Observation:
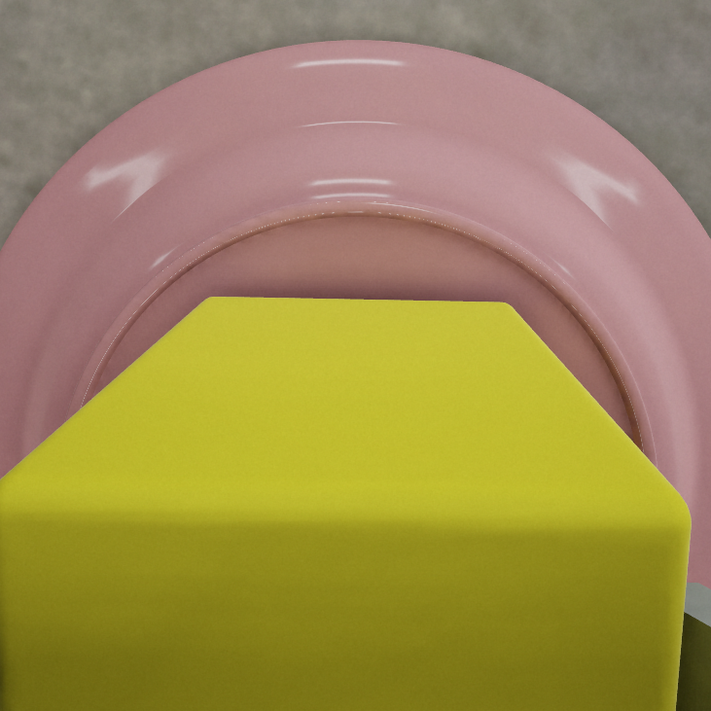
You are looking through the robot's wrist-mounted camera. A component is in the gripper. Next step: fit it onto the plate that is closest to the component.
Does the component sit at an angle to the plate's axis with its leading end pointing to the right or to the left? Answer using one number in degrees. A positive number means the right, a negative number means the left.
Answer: 0
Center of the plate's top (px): [357, 498]
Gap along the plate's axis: 4.9 mm

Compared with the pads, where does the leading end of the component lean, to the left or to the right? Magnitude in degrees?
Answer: 0 deg
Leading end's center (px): [355, 446]
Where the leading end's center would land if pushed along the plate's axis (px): [356, 435]

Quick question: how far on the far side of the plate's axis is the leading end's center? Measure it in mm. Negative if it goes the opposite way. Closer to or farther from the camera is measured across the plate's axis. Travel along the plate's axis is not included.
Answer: -13.1

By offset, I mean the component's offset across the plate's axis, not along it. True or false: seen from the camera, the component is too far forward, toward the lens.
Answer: True
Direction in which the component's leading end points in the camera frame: [0.01, -0.11, 0.99]

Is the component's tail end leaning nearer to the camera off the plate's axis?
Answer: No

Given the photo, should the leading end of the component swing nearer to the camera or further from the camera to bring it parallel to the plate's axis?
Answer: Further
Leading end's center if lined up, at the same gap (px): [357, 511]
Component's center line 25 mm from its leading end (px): [350, 530]
